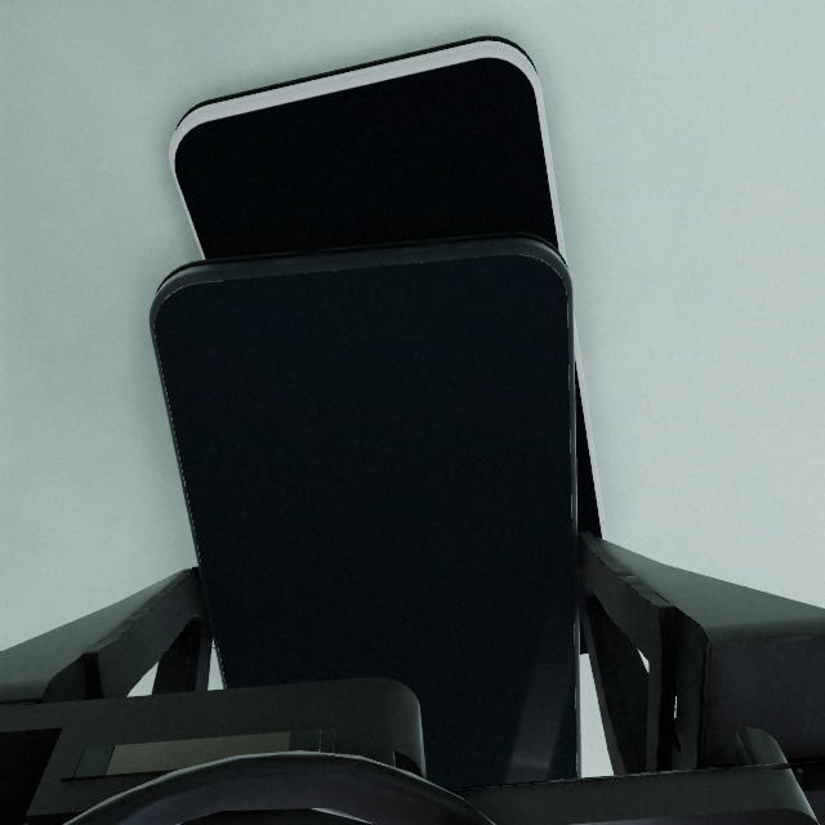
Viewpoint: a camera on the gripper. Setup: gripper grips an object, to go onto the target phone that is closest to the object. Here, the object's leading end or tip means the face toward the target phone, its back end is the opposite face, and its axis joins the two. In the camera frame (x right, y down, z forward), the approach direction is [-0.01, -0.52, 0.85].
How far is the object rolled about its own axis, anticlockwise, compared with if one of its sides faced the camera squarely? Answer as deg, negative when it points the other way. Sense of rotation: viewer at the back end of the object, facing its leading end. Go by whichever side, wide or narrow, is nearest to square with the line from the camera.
4.7
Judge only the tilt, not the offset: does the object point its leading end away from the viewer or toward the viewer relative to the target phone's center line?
away
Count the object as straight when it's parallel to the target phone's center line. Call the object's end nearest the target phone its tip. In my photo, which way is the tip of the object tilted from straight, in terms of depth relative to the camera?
Away from the camera
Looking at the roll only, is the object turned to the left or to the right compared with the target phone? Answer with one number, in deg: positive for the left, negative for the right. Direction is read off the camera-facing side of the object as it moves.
-7.8
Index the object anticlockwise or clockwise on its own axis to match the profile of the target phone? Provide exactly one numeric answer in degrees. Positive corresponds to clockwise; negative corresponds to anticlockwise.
-7.8
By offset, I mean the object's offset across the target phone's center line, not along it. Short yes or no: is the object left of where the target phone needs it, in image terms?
Yes
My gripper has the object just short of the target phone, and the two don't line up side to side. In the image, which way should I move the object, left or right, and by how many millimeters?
Right, 8.2 mm
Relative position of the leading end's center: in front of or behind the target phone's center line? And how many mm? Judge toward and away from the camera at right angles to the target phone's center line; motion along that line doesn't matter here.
behind, 30.1 mm
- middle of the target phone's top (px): (427, 433)
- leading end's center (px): (393, 582)
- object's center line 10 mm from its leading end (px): (393, 609)
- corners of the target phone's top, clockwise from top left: (157, 131), (530, 45), (620, 649), (357, 693)
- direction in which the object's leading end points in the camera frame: [-0.03, -0.40, 0.91]
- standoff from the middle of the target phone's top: 14.1 mm
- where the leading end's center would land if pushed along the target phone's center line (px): (393, 542)
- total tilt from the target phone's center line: 7.5°
